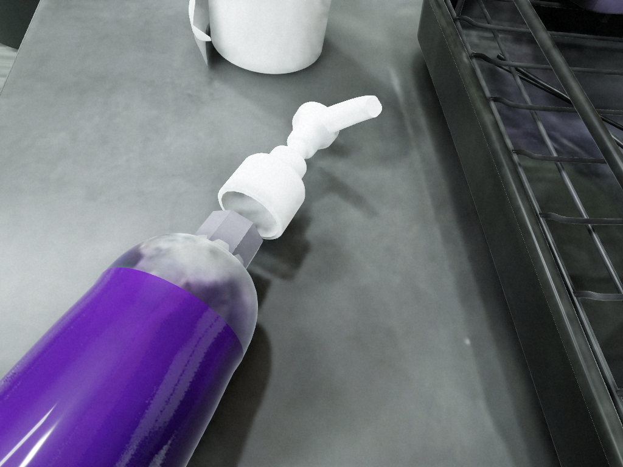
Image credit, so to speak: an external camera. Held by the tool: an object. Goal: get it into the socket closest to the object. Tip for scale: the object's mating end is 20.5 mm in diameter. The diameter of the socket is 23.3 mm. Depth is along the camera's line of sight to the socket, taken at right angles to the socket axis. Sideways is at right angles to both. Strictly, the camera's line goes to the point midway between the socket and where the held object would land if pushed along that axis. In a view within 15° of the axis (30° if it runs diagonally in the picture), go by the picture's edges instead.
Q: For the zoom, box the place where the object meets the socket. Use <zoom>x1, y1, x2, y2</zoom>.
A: <zoom>30, 110, 360, 440</zoom>
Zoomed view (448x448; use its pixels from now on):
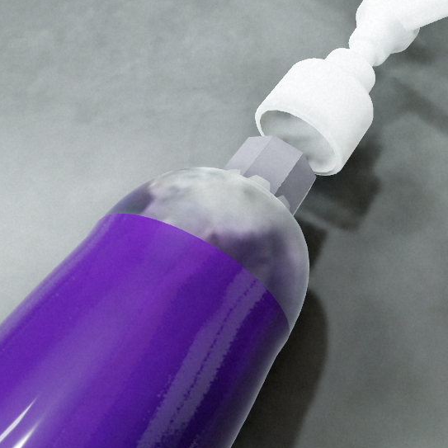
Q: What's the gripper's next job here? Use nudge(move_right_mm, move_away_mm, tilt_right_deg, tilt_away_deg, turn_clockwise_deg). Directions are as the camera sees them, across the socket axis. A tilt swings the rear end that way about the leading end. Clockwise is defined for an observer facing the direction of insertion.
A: nudge(0.3, -5.8, -1, 11, 0)
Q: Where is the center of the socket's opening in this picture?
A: (297, 142)
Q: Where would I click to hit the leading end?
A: (279, 165)
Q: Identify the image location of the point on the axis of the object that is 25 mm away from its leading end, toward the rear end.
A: (229, 236)
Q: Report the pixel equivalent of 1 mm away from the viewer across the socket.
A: 1.7
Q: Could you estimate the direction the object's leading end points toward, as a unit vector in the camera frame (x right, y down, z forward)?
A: [0.35, -0.67, 0.66]
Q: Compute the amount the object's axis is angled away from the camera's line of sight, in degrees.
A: 54
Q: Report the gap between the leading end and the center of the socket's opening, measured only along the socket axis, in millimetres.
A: 6.0
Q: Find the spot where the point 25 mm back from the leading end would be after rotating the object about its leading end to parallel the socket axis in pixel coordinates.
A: (223, 241)
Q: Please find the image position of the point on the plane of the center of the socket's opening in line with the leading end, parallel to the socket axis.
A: (291, 149)
